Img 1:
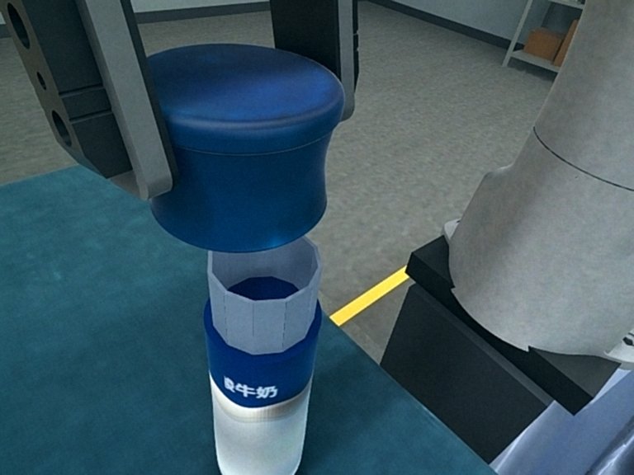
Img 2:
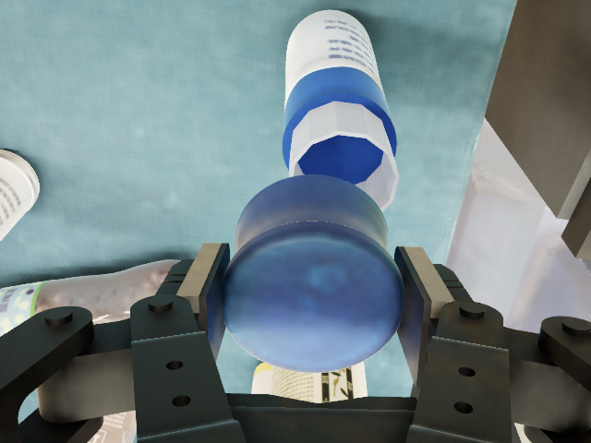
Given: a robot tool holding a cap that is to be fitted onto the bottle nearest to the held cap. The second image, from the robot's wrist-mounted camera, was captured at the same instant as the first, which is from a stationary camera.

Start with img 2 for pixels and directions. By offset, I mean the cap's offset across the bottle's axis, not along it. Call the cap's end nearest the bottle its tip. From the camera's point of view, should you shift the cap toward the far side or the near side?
The near side

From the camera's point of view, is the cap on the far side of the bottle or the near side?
The far side

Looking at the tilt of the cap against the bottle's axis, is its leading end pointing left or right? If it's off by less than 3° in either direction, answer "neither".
neither
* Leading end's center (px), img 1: (241, 194)
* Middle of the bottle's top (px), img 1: (265, 259)
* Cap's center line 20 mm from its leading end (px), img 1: (239, 127)
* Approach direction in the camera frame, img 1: [-0.10, 0.74, 0.66]
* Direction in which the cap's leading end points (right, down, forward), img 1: [-0.10, 0.75, 0.66]
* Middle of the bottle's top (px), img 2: (343, 182)
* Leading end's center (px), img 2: (311, 241)
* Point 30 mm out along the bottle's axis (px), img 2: (348, 228)
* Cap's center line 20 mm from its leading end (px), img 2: (311, 281)
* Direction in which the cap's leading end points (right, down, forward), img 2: [0.02, -0.53, 0.85]
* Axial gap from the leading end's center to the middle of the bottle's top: 34 mm
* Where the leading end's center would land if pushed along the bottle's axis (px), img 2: (311, 187)
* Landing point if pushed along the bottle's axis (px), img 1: (243, 279)

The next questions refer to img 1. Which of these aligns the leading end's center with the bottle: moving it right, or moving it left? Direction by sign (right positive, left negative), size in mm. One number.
7

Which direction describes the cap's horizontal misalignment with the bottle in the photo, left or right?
Left
